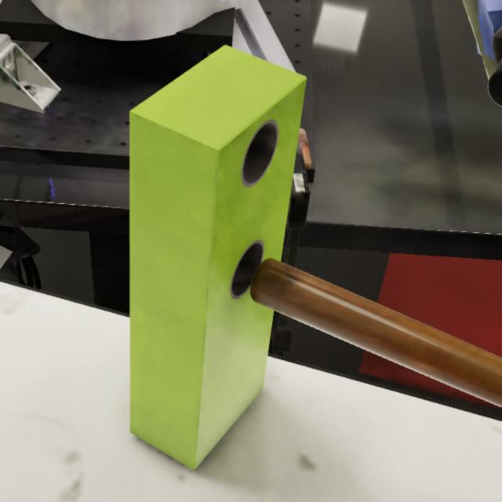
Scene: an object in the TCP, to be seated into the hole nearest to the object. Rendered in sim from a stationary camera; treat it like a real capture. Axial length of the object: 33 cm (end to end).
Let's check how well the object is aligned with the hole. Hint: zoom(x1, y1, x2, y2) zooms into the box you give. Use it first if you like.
zoom(180, 170, 400, 390)
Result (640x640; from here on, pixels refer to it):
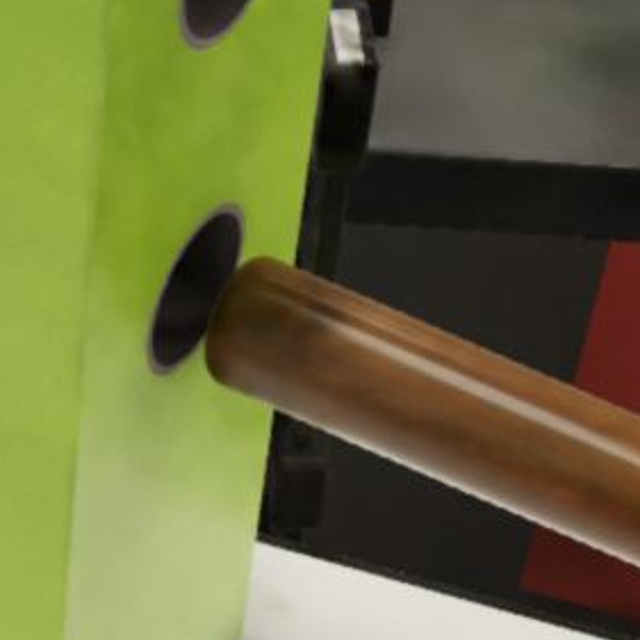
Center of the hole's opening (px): (197, 289)
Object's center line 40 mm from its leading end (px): (526, 444)
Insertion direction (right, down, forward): [-0.84, -0.40, 0.35]
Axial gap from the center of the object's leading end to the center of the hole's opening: 5 mm
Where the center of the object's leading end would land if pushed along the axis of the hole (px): (193, 295)
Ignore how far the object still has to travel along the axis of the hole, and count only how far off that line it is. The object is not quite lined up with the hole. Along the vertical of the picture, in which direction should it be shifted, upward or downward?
Upward
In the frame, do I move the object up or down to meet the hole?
up
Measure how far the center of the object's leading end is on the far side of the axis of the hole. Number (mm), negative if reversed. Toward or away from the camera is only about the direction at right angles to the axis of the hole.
0
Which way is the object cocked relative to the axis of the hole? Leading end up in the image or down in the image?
Down
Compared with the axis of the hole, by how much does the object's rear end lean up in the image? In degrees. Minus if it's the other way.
+2
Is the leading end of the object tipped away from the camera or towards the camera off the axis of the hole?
Away
